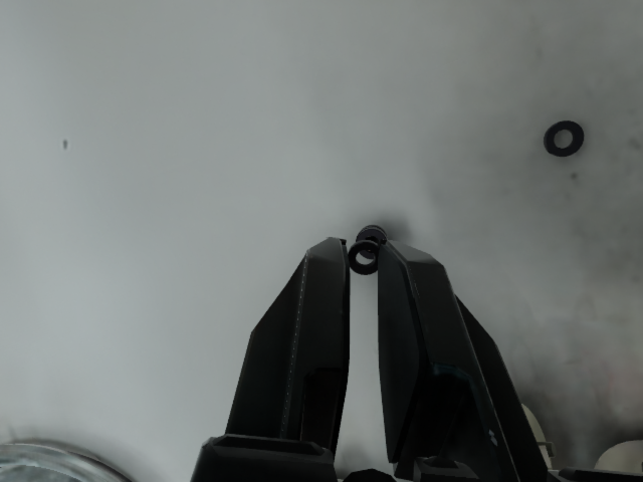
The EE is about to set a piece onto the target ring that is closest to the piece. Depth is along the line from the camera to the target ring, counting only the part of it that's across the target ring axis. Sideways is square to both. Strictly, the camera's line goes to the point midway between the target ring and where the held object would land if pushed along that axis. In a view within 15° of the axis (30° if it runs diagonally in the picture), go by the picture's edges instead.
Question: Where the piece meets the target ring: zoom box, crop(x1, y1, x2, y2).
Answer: crop(300, 200, 410, 310)
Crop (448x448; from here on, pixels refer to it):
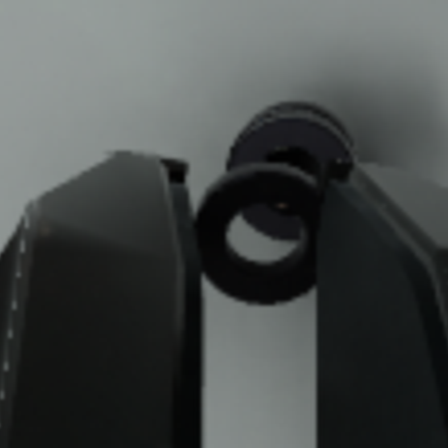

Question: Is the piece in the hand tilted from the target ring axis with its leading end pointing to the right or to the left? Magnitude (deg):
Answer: Hard to tell from this view: probably between 23° left and 6° right. I'd look again from closer, or from another side.

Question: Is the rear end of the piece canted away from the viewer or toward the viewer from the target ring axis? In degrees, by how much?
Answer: Can't tell exactly from this view: probably between 12° toward and 18° away. I'd look again from closer, or from another side.

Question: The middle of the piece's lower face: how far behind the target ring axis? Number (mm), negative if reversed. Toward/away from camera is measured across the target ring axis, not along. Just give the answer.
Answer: 0
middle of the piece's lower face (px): (264, 227)
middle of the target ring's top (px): (291, 181)
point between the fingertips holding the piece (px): (267, 192)
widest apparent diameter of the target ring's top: 131 px
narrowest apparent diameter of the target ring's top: 124 px
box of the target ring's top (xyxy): [227, 118, 357, 242]
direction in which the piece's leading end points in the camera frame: [0.05, -0.35, 0.94]
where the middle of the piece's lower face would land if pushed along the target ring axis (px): (288, 178)
